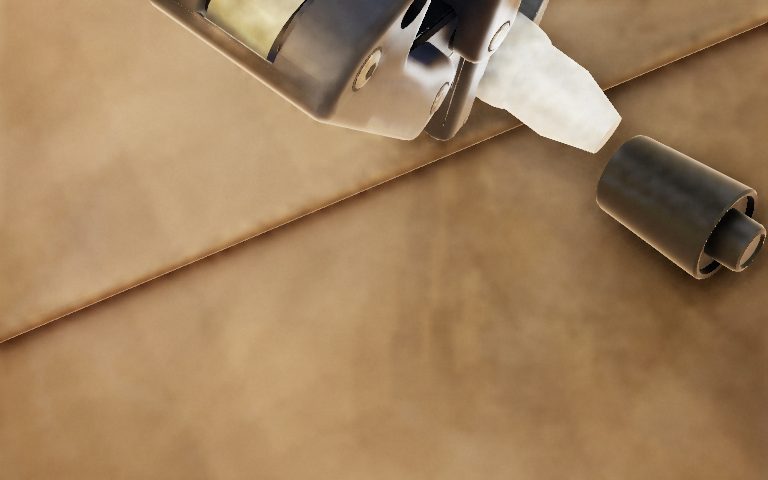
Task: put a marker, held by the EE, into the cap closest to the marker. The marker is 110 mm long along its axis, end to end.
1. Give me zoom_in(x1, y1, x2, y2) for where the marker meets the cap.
zoom_in(510, 50, 730, 270)
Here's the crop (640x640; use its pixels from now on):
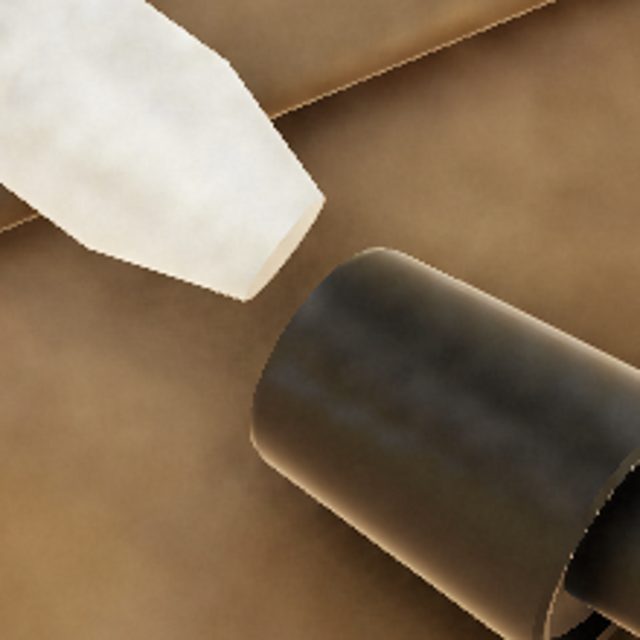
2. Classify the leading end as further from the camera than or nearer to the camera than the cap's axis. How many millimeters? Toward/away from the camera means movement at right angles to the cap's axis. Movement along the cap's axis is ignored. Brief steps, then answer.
Leading end at (284, 249), cap at (328, 354)
Gap along the axis ≈ 5.1 mm
Pushed straight in, it lands at (349, 287)
Its miss has a component of 17.9 px nearer to the camera
Scale that way ≈ 6.25 px/mm
Offset = 17.9 / 6.25 = 2.9 mm
Answer: 2.9 mm nearer
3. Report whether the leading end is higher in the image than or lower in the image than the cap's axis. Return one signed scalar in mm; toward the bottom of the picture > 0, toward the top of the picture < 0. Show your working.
Leading end at (284, 249), cap at (328, 354)
Gap along the axis ≈ 5.1 mm
Pushed straight in, it lands at (349, 287)
Its miss has a component of 67.8 px toward the top of the picture
Scale that way ≈ 16.29 px/mm
Offset = 67.8 / 16.29 = 4.2 mm
Answer: -4.2
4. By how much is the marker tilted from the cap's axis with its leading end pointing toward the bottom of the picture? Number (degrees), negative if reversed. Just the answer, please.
5
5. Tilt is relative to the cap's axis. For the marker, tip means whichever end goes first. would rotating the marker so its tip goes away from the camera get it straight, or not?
no
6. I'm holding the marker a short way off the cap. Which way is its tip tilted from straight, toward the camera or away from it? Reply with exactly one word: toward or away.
away
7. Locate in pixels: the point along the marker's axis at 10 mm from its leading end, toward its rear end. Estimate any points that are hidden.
(157, 155)
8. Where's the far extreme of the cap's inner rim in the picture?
(366, 376)
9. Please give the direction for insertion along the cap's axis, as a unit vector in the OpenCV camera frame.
[0.70, 0.51, -0.49]
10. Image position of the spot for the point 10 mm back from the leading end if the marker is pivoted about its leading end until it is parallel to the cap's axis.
(160, 174)
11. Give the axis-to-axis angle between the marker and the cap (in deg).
18
